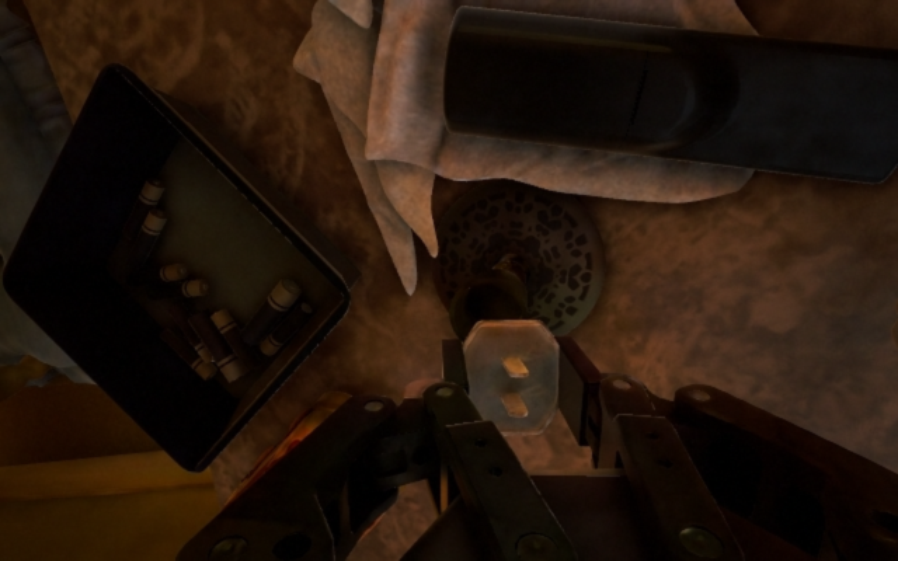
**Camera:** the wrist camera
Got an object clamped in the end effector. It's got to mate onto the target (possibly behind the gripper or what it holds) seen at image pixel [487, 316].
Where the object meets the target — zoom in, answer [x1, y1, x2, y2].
[380, 240, 660, 520]
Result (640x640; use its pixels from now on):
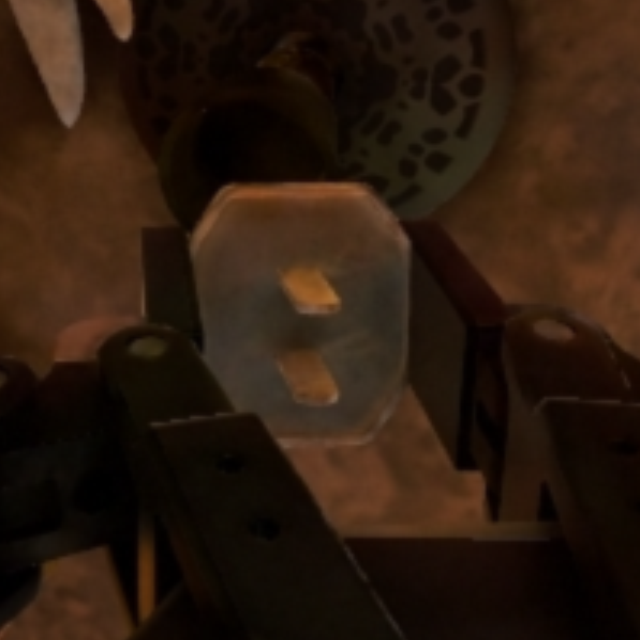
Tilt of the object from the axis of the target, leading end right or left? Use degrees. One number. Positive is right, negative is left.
-13
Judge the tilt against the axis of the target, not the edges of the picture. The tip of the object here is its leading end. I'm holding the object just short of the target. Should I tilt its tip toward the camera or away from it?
Toward the camera.
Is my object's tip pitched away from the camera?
Yes.
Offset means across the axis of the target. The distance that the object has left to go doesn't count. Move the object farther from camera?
No
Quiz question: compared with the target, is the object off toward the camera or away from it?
Away from it
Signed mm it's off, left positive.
-14.7 mm
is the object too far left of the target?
no
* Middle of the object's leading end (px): (294, 311)
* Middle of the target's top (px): (246, 175)
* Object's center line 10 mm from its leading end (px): (307, 333)
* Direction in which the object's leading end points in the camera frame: [-0.05, -0.11, 0.99]
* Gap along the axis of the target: 15.8 mm
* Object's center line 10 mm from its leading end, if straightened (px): (285, 342)
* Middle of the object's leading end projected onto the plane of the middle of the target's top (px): (306, 269)
